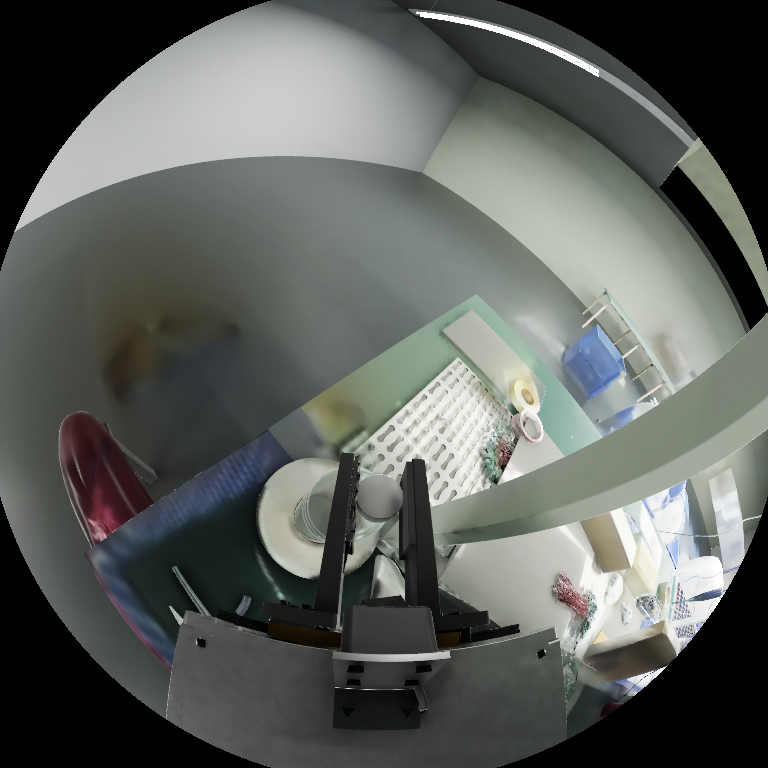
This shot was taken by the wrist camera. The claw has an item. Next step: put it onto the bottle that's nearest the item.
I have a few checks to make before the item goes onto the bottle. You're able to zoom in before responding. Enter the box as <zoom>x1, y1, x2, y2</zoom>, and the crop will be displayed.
<zoom>330, 460, 430, 560</zoom>
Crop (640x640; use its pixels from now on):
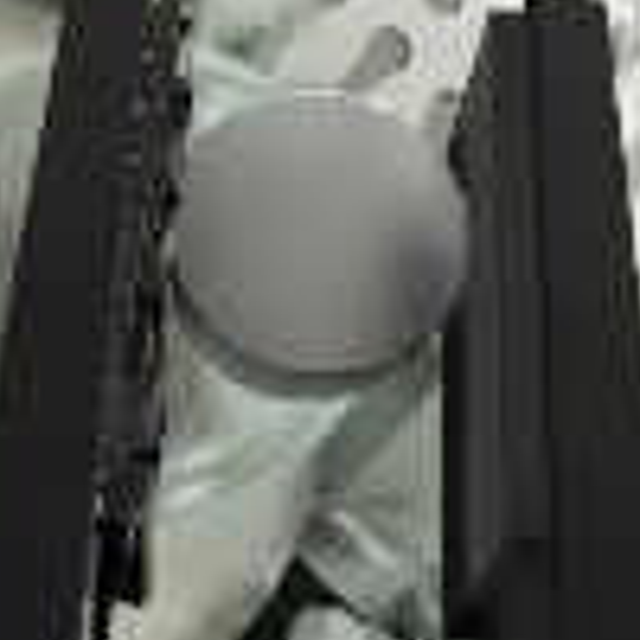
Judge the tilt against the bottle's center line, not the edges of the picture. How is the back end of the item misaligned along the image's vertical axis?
Tilted up
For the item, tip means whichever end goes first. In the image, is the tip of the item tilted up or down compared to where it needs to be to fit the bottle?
down
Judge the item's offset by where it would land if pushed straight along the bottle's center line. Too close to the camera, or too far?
Too close.
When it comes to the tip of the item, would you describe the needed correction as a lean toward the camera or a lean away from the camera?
Toward
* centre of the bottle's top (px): (311, 192)
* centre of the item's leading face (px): (304, 267)
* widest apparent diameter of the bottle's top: 234 px
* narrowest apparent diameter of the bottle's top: 213 px
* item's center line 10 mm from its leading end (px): (315, 241)
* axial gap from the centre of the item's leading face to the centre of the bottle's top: 7.2 mm
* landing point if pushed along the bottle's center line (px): (276, 278)
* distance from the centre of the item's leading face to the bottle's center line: 9.2 mm
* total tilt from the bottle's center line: 17°
